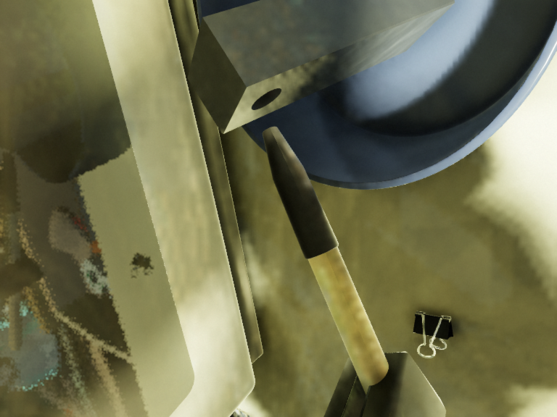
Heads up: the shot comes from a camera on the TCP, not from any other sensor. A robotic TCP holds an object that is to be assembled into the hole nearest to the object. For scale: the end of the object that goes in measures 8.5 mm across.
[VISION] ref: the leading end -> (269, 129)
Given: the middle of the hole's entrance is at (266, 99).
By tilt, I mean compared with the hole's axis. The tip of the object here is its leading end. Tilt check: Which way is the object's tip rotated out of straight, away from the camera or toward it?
The tip is rotated 1.9° away from the camera.

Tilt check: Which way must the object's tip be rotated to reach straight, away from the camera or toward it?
The tip must be rotated 1.9° toward the camera.

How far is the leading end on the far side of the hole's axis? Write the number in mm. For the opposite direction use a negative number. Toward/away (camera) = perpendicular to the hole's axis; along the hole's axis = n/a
-1.1

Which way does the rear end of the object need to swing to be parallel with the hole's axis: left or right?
Right

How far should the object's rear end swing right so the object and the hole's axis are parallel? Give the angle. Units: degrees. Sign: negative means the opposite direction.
8.7

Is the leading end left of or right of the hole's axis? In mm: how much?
3.5 mm left
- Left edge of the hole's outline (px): (251, 109)
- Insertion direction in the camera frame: [-0.53, -0.85, 0.05]
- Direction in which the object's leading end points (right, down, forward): [-0.39, -0.92, 0.07]
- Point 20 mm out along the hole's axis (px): (307, 164)
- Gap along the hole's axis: 7.2 mm
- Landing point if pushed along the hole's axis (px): (254, 105)
